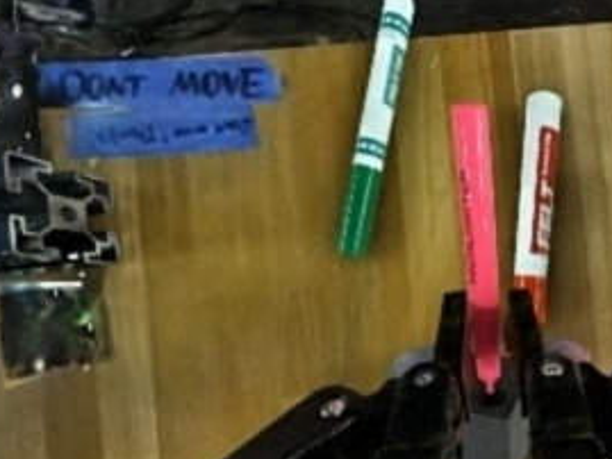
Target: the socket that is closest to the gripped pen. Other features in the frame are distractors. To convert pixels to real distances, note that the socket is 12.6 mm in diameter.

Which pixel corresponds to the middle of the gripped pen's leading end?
(490, 392)
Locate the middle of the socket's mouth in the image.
(490, 396)
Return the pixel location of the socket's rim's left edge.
(473, 398)
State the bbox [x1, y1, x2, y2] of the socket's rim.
[473, 386, 506, 407]
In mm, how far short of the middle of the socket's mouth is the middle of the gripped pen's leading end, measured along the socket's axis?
1.7 mm
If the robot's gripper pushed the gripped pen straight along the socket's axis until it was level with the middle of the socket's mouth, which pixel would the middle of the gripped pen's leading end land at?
(490, 396)
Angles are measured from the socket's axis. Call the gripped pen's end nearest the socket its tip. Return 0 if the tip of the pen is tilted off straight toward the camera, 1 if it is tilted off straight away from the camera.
1
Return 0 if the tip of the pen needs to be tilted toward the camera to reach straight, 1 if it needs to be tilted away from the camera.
0
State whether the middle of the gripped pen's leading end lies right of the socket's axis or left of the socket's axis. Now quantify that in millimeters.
right, 0.3 mm
